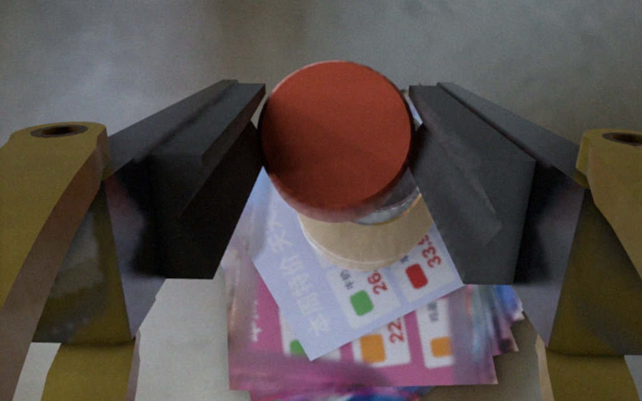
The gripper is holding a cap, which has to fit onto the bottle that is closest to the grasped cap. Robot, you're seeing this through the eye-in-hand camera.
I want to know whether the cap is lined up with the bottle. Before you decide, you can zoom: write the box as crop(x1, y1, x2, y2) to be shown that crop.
crop(120, 0, 490, 370)
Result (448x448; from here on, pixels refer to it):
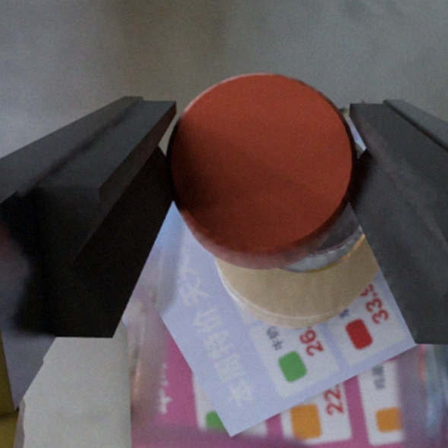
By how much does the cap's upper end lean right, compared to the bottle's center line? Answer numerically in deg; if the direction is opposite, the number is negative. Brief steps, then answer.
Leading end at (261, 187)
20 mm back along its center line: (260, 158)
If it were straight, that would be at (260, 159)
The difference has a component of 0.5 px right
At about 4.87 px/mm, that's 0.5 / 4.87 = 0.1 mm
Its upper end leans asin(0.1 / 20) = 0° that way
=> 0
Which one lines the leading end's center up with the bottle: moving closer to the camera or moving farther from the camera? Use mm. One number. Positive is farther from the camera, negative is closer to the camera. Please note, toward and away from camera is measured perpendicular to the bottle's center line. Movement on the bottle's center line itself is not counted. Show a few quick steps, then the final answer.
Leading end at (261, 187), bottle at (307, 189)
Gap along the axis ≈ 8.8 mm
Pushed straight on, it lands at (261, 197)
Its miss has a component of 12.3 px closer to the camera
Scale that way ≈ 3.79 px/mm
Offset = 12.3 / 3.79 = 3.2 mm
=> +3.2
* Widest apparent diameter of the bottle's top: 142 px
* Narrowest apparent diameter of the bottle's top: 135 px
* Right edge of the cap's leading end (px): (344, 196)
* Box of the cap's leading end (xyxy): [178, 109, 344, 269]
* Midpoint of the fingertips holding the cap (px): (261, 145)
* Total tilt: 0°
